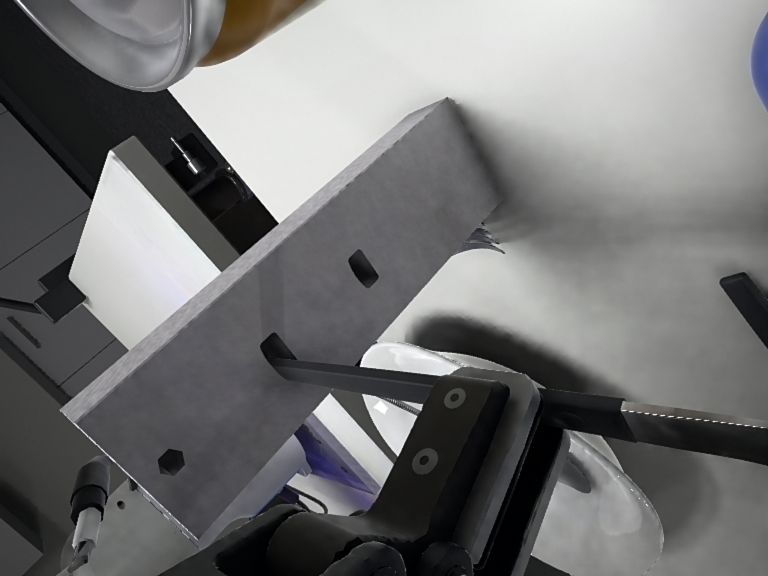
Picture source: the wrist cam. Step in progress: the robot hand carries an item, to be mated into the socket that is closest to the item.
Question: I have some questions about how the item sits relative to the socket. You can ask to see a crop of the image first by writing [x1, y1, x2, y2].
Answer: [210, 290, 350, 430]
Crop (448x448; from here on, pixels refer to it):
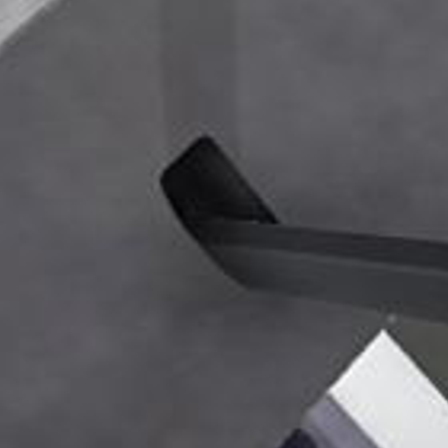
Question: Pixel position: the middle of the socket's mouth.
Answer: [218, 207]
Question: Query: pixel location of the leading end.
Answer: [221, 253]
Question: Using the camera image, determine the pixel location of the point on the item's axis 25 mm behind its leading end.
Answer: [386, 278]
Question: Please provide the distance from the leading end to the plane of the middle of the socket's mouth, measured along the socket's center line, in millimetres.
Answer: 2.3 mm
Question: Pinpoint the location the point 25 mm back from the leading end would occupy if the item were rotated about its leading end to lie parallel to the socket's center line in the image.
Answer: [346, 274]
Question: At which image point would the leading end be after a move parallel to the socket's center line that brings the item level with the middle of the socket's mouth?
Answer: [211, 251]
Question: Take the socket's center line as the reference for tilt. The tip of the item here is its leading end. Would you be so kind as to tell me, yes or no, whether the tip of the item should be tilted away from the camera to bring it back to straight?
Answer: Yes
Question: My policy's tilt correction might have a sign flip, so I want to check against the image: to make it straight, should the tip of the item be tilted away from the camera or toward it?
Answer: The tip should be tilted away from the camera.
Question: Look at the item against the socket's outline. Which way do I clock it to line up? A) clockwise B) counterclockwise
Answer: A
